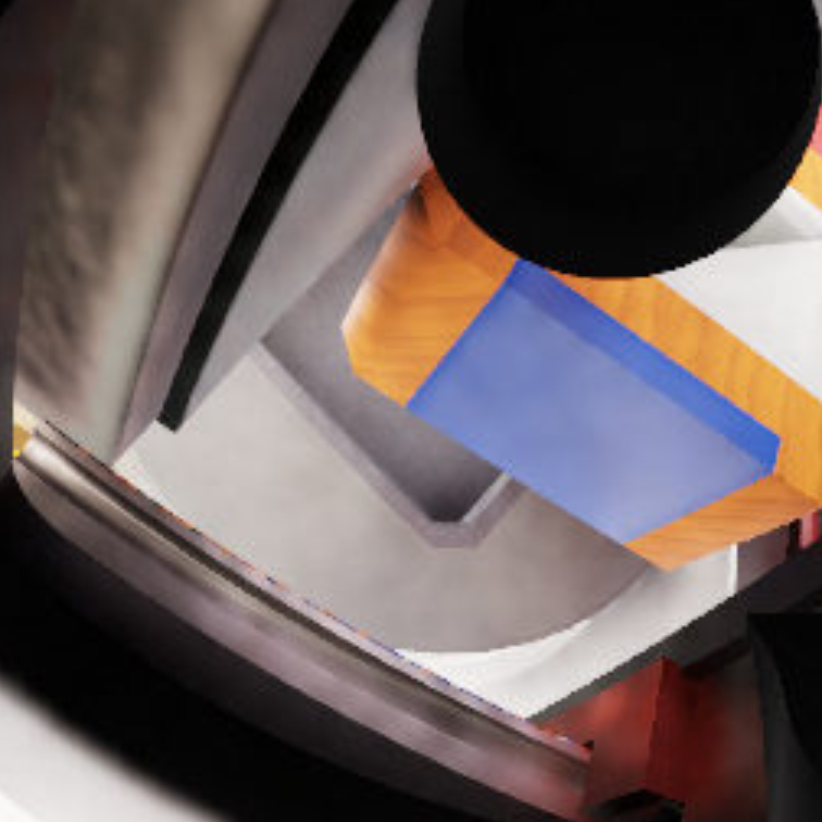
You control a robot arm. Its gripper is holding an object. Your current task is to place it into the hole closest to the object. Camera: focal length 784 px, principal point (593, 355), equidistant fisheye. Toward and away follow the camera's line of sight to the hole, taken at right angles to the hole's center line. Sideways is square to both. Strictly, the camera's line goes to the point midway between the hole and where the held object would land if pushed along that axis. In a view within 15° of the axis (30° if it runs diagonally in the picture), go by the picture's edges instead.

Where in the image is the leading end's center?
(590, 322)

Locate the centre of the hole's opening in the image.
(434, 313)

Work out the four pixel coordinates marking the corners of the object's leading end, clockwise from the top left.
(508, 110), (770, 304), (691, 587), (321, 352)

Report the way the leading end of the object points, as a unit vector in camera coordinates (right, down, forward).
[-0.50, 0.43, 0.75]

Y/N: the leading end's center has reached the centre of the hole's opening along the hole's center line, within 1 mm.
no

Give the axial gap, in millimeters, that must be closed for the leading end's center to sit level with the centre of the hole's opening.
31.1 mm

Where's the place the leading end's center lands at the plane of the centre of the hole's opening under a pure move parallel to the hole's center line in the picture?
(503, 404)

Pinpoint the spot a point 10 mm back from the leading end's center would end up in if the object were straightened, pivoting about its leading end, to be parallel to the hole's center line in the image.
(625, 290)

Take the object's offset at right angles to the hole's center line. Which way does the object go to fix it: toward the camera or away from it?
Away from the camera, 5.1 mm.

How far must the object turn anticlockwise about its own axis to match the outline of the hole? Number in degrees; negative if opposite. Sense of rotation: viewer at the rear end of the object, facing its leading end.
-14

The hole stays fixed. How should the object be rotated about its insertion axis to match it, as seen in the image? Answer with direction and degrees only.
clockwise 14 degrees

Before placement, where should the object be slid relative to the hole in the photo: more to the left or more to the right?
It should be slid more to the left.

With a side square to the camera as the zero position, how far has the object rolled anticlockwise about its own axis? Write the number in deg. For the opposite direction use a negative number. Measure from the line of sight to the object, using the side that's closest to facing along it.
16

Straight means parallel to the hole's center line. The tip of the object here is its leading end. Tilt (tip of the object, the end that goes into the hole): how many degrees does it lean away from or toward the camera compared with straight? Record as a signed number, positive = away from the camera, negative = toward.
3°
